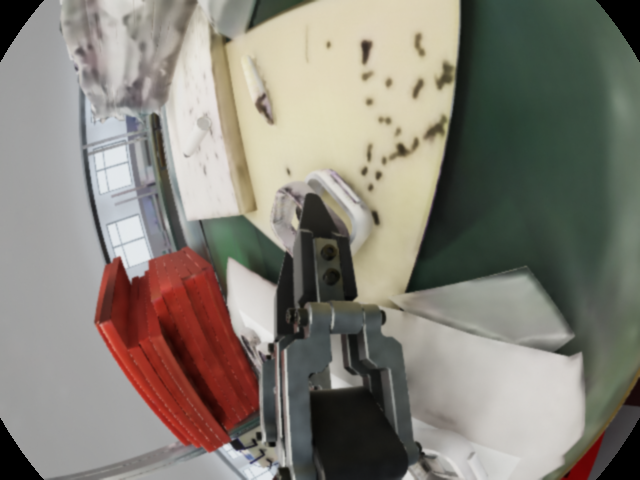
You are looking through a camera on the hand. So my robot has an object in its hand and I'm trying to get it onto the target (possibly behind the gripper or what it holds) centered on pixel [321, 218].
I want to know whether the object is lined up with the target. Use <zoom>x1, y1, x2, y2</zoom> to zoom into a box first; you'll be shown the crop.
<zoom>250, 130, 410, 290</zoom>
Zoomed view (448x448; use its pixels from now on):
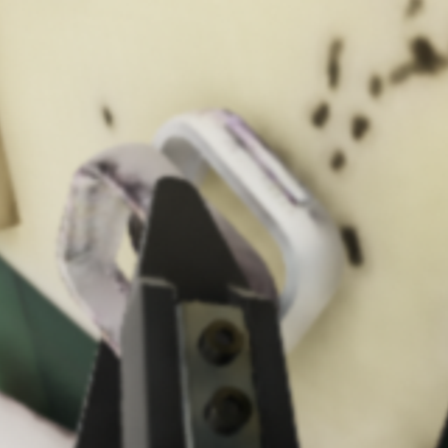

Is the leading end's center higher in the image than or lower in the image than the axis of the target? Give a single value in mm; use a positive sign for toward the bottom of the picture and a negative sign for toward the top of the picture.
2.5

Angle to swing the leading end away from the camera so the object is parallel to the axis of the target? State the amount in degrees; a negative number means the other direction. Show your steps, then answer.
If it were straight, the object would be seen about 56° from end-on
It's seen about 55° from end-on
Its tail end leans 56 - 55 = 1° nearer to the camera, so its leading end points further from the camera
Answer: -1

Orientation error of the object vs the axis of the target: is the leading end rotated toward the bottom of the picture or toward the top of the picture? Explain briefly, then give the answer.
Leading end at x=175, y=270
10 mm back along its center line: x=138, y=289
If it were straight, that would be at x=135, y=284
The difference has a component of 6.0 px toward the bottom of the picture
At about 5.09 px/mm, that's 6.0 / 5.09 = 1.2 mm
Its tail end leans asin(1.2 / 10) = 7° that way, so its leading end points toward the top of the picture
Answer: Up

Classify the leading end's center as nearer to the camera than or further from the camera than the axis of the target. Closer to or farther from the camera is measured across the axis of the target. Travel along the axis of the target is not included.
Further

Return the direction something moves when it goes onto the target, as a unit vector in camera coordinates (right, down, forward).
[0.76, -0.30, 0.57]

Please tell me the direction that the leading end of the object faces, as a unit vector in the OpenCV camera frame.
[0.71, -0.41, 0.58]

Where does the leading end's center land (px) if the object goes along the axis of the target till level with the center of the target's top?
x=193, y=264
